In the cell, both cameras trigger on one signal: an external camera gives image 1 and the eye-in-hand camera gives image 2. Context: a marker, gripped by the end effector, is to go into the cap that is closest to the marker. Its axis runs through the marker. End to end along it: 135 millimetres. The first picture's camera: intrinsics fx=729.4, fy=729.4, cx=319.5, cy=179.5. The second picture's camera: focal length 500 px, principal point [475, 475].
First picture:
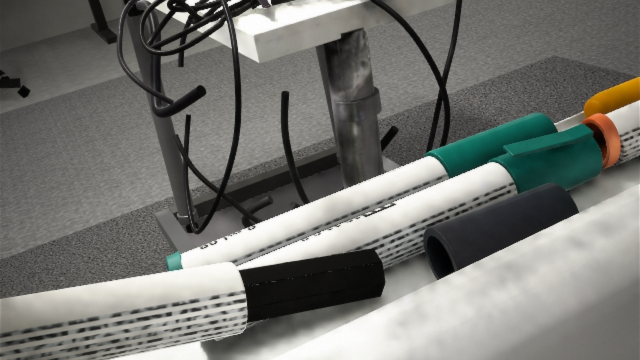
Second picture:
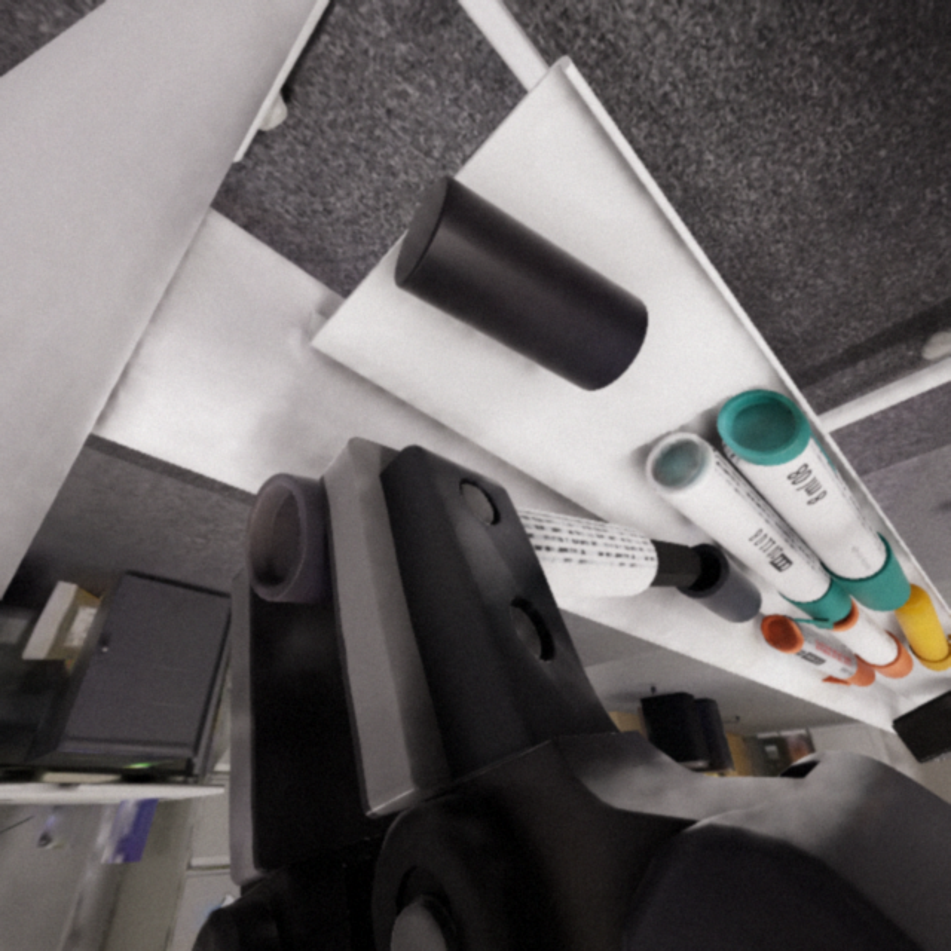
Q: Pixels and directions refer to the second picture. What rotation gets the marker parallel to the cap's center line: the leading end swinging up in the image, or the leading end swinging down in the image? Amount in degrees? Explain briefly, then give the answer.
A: Leading end at [679, 565]
50 mm back along its center line: [603, 558]
If it were straight, that would be at [601, 506]
The difference has a component of 47.6 px down in the image
At about 3.63 px/mm, that's 47.6 / 3.63 = 13.1 mm
Its rear end leans asin(13.1 / 50) = 15° that way, so its leading end points up in the image
Final answer: down, 15°
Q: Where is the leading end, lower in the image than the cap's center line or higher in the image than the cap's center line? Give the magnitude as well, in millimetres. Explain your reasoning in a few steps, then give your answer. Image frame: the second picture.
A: Leading end at [679, 565], cap at [698, 570]
Gap along the axis ≈ 20.5 mm
Pushed straight in, it lands at [703, 583]
Its miss has a component of 14.3 px down in the image
Scale that way ≈ 2.82 px/mm
Offset = 14.3 / 2.82 = 5.1 mm
Final answer: lower, 5.1 mm
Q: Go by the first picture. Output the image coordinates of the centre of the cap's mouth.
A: [441, 261]
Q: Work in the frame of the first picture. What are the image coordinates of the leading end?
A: [372, 272]
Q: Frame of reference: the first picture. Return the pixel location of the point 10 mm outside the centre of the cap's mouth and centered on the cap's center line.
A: [410, 274]
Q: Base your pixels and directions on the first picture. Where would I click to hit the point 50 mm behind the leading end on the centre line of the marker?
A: [190, 305]
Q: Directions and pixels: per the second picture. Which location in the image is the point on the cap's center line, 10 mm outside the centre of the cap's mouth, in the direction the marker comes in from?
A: [687, 561]
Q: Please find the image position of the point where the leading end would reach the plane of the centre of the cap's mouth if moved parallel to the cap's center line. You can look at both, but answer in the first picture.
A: [439, 245]
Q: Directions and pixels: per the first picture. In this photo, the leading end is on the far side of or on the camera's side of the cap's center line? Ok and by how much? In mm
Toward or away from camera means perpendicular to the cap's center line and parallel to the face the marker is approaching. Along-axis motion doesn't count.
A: camera's side, 2.9 mm
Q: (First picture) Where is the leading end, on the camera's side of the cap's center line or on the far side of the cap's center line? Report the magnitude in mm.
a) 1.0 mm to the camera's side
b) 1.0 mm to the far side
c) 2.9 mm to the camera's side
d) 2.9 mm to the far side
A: c
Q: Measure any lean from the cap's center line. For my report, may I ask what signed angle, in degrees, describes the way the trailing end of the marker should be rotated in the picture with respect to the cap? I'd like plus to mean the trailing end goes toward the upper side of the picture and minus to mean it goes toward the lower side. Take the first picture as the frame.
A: -10°
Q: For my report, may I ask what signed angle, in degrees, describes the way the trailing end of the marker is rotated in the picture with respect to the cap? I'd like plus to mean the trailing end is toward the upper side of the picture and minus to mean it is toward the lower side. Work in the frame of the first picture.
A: +10°
